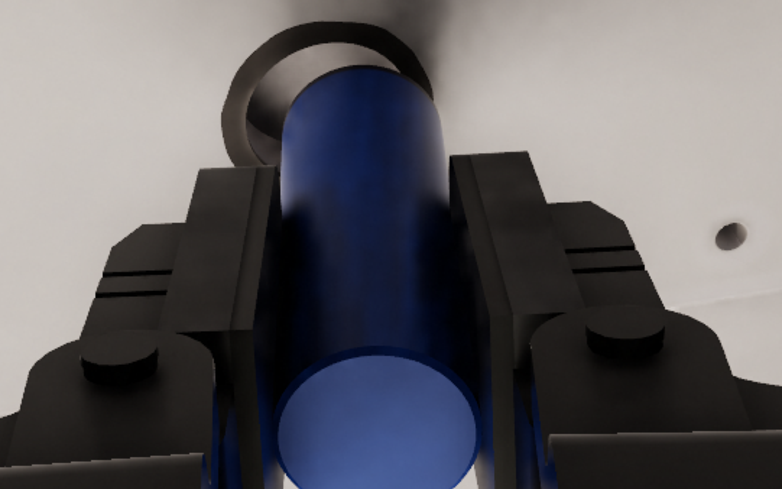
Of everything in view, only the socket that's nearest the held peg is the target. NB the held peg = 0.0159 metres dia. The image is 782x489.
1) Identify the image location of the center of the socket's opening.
(328, 115)
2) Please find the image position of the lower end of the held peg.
(362, 134)
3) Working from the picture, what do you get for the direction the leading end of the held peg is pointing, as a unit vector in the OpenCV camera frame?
[0.01, -0.46, 0.89]
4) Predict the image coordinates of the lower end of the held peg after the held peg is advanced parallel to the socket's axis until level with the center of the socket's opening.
(353, 110)
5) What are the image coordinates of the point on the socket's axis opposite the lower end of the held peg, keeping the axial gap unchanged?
(337, 139)
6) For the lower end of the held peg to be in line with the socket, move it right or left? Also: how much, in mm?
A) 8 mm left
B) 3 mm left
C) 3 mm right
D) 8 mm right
B
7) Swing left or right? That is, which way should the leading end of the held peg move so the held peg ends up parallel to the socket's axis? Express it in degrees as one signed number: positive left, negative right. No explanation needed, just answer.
8.5
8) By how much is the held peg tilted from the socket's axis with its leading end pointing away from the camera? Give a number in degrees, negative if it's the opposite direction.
8.0
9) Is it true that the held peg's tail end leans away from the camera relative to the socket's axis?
No
